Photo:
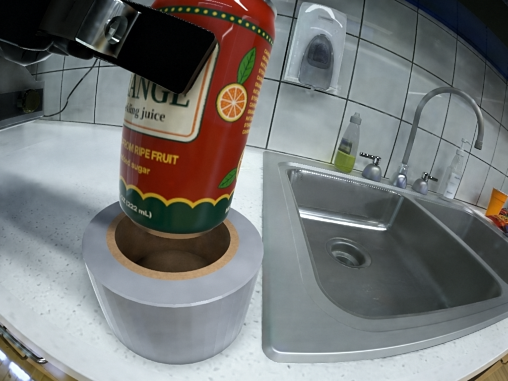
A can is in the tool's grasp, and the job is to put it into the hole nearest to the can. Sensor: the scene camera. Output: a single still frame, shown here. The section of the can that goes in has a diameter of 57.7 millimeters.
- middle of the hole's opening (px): (172, 230)
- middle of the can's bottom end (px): (173, 211)
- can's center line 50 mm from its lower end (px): (187, 115)
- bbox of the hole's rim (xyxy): [114, 203, 230, 272]
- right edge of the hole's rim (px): (229, 231)
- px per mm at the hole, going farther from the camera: 1.1
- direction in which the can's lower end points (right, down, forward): [-0.25, 0.90, 0.36]
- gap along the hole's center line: 0.0100 m
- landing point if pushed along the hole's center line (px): (172, 227)
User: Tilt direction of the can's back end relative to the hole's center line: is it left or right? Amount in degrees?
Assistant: right, 4°
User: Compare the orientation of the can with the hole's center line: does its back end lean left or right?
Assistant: right
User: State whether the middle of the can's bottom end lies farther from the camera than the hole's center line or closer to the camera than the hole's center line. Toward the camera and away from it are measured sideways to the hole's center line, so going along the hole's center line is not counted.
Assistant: farther
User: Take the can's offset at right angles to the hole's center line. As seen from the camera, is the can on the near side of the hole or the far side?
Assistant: far
